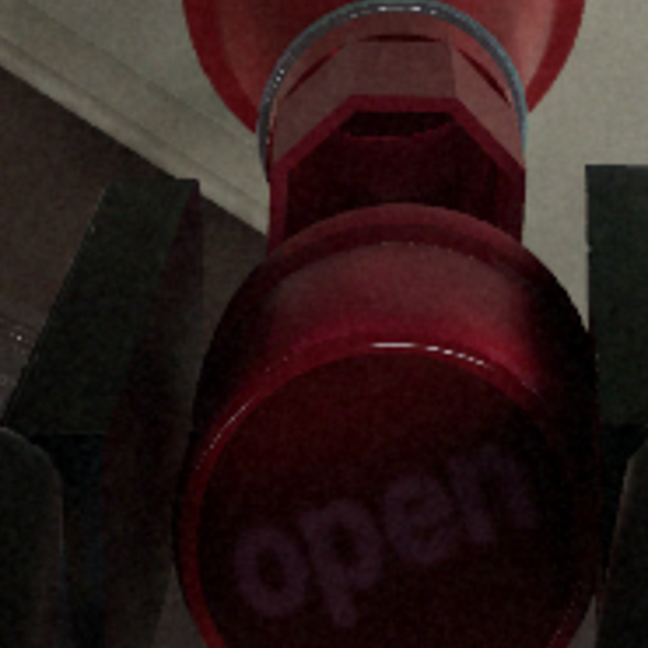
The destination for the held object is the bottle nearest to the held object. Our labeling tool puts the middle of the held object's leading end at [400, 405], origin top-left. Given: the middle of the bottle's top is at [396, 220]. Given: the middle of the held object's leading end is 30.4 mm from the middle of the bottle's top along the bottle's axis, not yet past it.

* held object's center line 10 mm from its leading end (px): [393, 479]
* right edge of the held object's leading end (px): [602, 396]
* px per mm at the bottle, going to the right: 11.4
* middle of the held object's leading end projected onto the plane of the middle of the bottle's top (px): [392, 209]
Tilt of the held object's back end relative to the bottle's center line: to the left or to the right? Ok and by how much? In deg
4.1° left
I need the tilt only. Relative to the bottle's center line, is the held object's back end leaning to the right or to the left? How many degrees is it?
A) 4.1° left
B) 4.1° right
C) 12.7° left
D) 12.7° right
A
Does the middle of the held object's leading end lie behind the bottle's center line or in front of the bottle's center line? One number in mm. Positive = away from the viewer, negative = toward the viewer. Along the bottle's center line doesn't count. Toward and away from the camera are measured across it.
-1.0
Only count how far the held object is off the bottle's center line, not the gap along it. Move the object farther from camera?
Yes
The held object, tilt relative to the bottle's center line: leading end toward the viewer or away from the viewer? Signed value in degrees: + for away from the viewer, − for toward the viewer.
3.9
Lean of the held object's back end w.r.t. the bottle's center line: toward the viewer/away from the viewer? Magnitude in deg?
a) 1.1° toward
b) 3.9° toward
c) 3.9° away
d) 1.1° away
b
